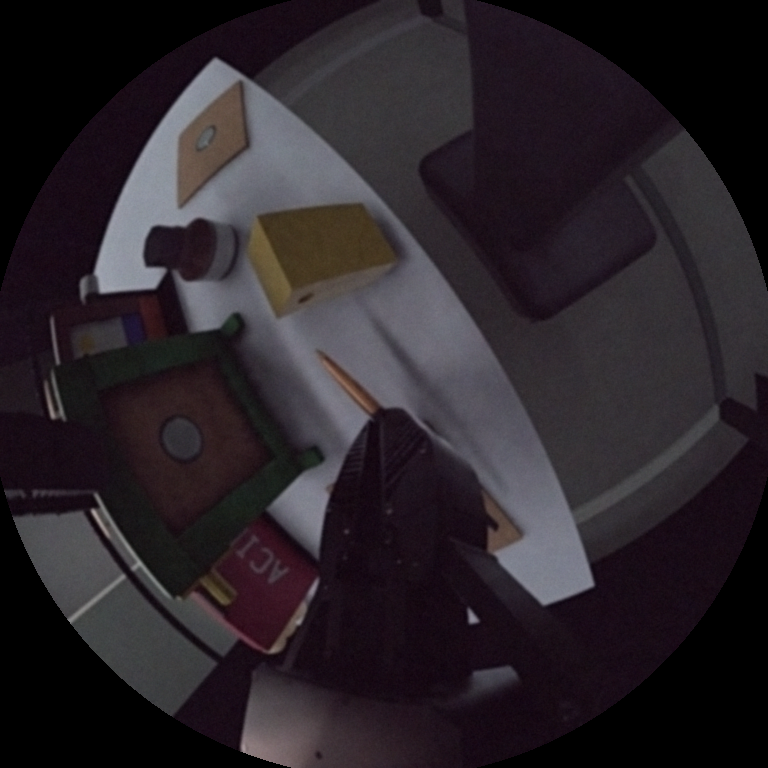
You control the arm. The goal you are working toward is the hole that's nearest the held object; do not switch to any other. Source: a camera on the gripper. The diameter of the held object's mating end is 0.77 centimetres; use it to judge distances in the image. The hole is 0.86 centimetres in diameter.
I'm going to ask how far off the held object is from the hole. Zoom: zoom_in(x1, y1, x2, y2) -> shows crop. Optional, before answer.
zoom_in(240, 260, 370, 390)
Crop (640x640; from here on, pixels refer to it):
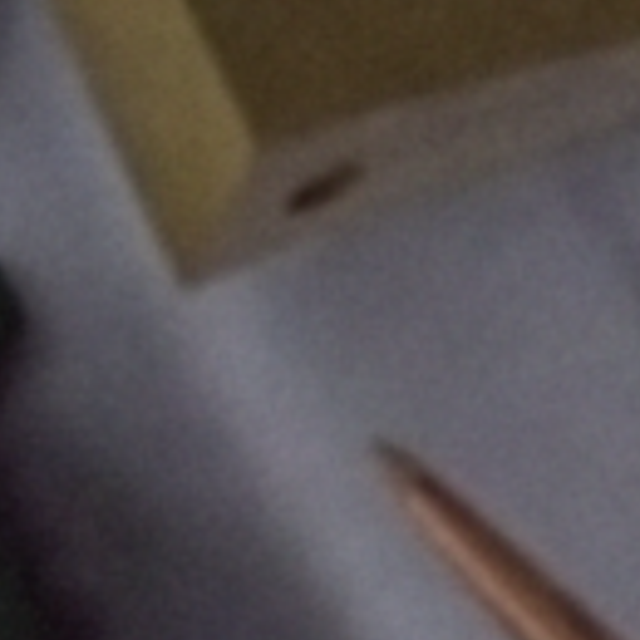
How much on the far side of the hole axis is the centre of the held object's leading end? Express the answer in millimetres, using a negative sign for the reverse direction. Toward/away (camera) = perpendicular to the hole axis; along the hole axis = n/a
7.3
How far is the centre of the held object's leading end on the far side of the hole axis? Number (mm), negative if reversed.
7.3
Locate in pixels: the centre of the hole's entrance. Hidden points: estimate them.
[324, 188]
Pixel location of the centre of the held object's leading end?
[371, 440]
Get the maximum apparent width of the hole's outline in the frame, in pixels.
92
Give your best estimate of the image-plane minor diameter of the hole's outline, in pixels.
27
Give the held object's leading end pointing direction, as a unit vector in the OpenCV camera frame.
[-0.69, -0.71, -0.13]
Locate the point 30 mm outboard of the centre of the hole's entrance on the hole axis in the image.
[470, 467]
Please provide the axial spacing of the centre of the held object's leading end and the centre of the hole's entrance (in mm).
22.5
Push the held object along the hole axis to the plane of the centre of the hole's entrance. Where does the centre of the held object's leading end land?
[269, 242]
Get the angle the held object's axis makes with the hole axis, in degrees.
16
